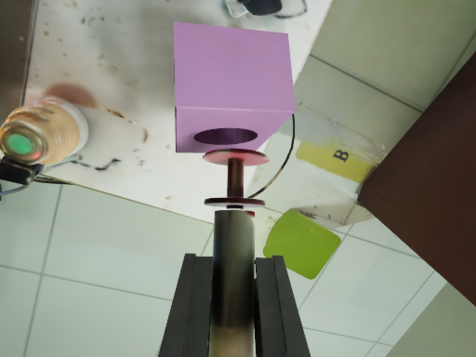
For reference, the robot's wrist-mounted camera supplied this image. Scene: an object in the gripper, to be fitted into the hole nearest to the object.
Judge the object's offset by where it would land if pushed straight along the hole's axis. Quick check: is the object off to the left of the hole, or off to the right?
It's off to the right.
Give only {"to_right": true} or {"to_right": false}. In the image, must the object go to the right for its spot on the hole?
{"to_right": false}
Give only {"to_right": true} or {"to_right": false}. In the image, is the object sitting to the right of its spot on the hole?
{"to_right": true}
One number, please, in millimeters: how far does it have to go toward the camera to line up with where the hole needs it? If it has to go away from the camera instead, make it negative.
-9 mm
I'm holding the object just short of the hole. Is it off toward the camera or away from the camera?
It's off toward the camera.
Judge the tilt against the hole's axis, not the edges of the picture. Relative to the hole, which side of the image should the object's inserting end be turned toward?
Left
